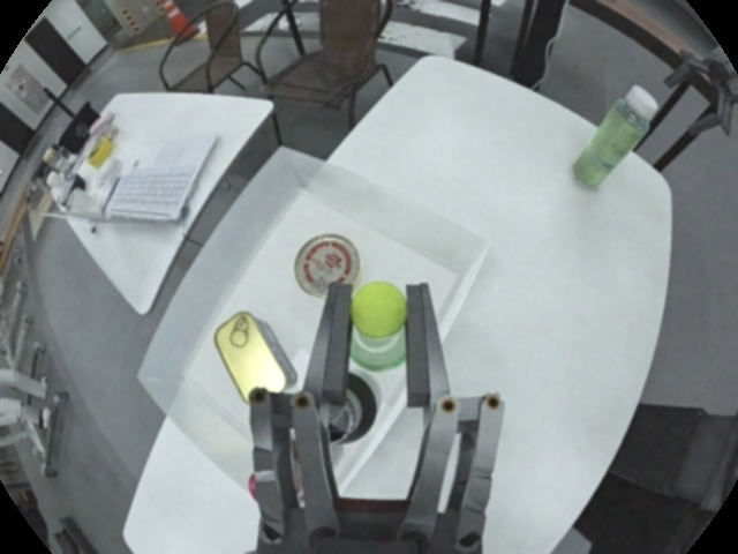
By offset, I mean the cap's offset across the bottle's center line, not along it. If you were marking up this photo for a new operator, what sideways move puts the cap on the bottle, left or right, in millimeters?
Left, 3.9 mm

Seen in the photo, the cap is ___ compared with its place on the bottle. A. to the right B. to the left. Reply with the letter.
A

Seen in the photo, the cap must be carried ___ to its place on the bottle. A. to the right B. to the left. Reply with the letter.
B

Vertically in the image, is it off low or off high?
High

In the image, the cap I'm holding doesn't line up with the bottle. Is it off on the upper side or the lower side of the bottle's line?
upper
